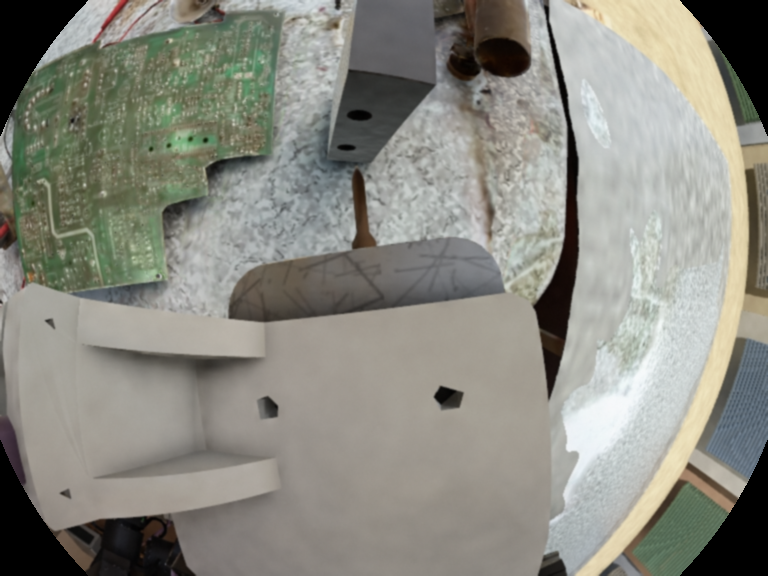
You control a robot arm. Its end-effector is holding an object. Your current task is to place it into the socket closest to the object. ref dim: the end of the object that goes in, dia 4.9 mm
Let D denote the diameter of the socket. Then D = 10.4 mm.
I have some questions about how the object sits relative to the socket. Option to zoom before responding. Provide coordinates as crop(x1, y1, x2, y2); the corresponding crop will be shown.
crop(280, 80, 430, 230)
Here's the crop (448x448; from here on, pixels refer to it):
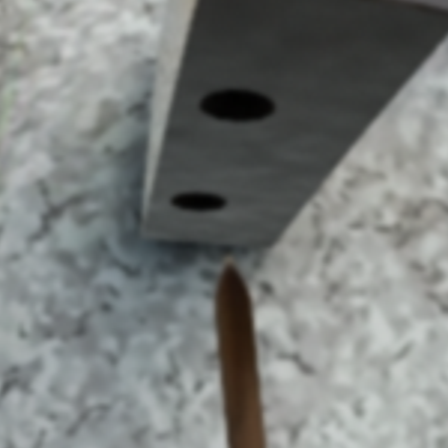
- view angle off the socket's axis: 64°
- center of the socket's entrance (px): (237, 106)
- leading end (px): (227, 248)
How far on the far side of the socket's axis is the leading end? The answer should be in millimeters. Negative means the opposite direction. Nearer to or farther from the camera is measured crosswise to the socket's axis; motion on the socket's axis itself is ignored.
-0.2
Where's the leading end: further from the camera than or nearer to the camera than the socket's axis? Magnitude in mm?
nearer, 0.2 mm
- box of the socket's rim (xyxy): [198, 89, 275, 121]
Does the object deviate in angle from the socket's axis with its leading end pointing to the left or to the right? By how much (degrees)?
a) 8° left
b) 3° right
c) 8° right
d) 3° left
a
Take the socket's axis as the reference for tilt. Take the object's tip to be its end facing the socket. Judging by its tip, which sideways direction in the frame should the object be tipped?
Right
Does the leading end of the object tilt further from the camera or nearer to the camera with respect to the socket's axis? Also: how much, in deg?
further, 1°
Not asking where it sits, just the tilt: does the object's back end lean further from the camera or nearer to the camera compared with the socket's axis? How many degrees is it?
nearer, 1°
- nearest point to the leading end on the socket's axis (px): (227, 249)
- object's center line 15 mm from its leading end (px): (238, 357)
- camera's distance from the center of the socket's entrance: 12.4 cm
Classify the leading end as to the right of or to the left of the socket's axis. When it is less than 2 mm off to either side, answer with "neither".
neither
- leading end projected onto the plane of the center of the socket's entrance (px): (237, 105)
